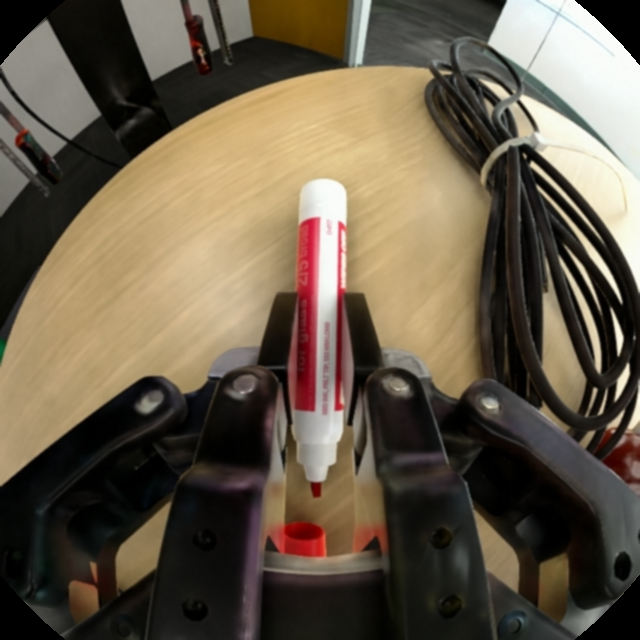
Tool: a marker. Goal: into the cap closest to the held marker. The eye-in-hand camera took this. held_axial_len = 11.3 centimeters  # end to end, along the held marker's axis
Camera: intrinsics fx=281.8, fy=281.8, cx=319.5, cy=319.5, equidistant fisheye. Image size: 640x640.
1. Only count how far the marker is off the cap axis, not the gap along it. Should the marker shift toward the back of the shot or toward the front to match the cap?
Toward the back

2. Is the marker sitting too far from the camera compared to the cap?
No

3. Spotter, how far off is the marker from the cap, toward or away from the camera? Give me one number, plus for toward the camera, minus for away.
+1.8 mm

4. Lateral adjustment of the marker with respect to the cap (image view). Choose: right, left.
Left

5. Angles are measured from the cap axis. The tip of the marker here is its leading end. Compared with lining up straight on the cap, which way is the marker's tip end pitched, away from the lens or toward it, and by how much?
Away from the lens, 3°

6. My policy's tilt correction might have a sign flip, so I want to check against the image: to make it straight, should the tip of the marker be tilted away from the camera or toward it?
The tip should be tilted toward the camera.

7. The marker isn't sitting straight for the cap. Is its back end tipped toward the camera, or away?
Toward
